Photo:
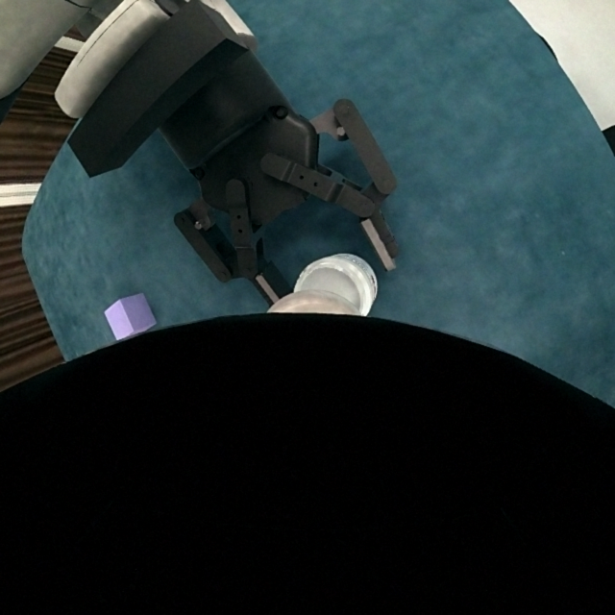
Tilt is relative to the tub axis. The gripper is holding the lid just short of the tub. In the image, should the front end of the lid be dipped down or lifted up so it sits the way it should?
down
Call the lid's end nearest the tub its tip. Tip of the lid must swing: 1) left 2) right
2
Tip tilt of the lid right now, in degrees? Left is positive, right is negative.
+19°
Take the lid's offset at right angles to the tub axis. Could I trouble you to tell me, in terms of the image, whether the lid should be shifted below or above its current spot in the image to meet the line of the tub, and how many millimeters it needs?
Above, 11.6 mm
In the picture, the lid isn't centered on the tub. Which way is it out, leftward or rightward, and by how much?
Rightward, 4.7 mm
